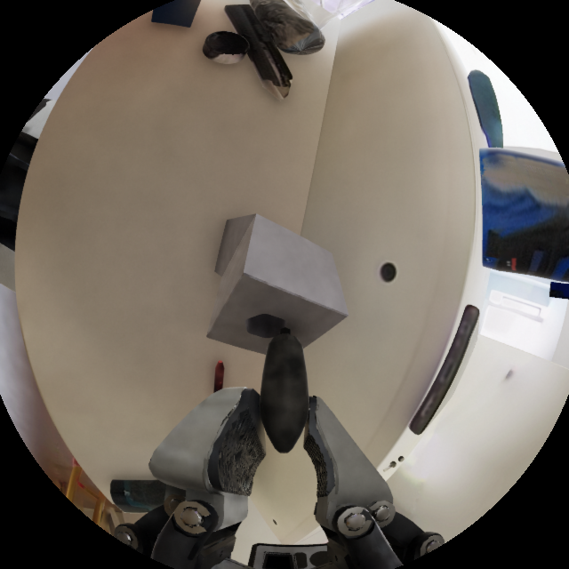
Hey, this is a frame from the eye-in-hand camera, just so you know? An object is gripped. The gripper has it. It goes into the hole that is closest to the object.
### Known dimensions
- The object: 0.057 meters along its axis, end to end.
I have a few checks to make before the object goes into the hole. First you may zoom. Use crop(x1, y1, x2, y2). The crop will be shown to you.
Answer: crop(180, 270, 390, 480)
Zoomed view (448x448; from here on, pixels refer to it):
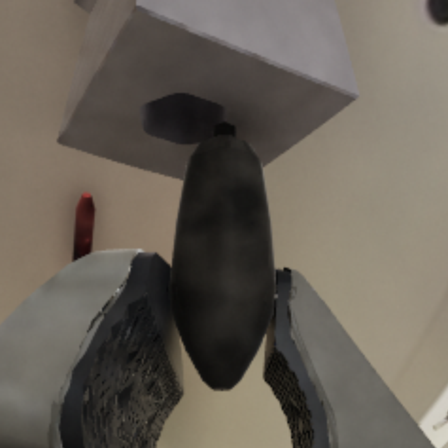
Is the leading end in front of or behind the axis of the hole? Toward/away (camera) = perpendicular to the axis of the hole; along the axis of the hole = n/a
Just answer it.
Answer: behind
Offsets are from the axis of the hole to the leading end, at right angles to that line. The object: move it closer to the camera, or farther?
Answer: Closer
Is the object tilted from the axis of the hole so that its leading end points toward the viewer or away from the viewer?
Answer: away
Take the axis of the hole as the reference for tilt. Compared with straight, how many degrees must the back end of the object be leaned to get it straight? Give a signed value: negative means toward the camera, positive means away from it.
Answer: +10°
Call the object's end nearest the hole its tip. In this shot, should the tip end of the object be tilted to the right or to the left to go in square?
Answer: It should be tilted to the left.
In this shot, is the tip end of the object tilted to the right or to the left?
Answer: It's tilted to the right.
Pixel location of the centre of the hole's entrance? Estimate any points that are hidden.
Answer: (183, 121)
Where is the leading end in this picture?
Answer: (224, 130)
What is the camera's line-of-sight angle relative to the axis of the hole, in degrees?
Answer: 57°
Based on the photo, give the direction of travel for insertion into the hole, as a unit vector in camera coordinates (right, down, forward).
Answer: [-0.01, -0.71, 0.70]
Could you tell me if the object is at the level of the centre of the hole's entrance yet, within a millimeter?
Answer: yes
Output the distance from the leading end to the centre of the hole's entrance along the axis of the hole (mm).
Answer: 0.9 mm
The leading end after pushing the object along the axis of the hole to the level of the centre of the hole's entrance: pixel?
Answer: (224, 126)
